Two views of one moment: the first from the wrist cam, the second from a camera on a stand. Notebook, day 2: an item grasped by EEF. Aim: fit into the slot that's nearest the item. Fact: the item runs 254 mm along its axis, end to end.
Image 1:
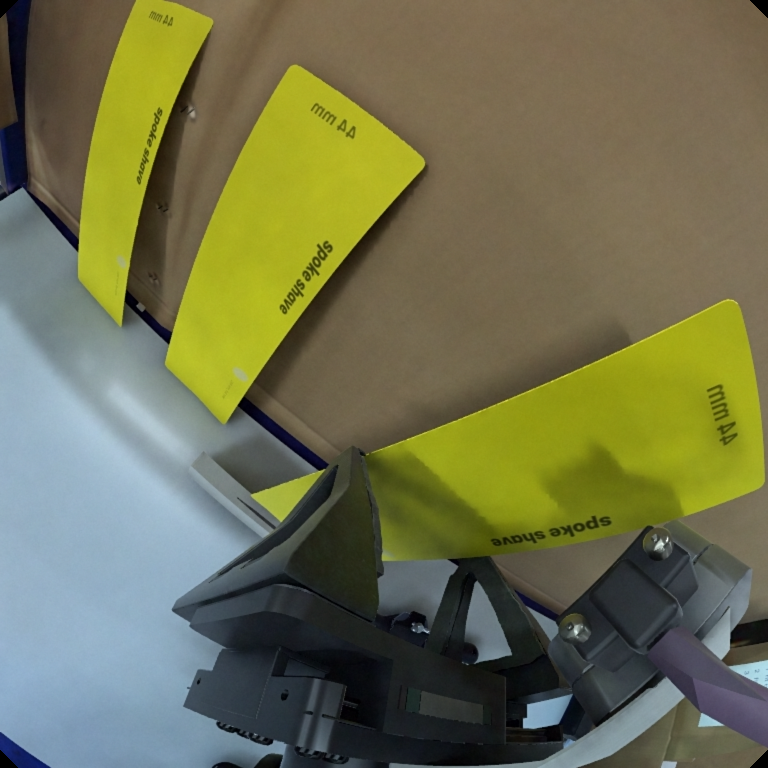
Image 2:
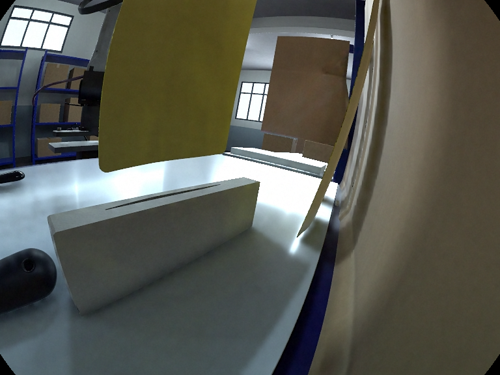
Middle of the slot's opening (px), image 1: (277, 530)
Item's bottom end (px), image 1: (290, 530)
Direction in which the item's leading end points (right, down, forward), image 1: [-0.63, 0.37, 0.69]
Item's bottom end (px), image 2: (175, 159)
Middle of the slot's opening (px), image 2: (174, 193)
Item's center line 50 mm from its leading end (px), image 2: (193, 50)
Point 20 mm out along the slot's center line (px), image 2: (177, 154)
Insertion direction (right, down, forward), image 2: [-0.17, 0.95, 0.25]
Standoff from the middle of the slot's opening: 17.8 mm
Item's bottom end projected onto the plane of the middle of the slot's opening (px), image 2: (172, 196)
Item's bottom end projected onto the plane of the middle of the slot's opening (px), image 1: (283, 530)

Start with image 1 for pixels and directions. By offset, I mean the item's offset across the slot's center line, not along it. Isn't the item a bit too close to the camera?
No

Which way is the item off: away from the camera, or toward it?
away

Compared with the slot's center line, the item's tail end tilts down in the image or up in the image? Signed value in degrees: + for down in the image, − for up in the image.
-0.4

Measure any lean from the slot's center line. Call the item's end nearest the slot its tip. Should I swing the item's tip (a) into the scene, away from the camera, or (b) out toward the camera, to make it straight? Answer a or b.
a

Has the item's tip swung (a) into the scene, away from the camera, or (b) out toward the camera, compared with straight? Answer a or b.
b
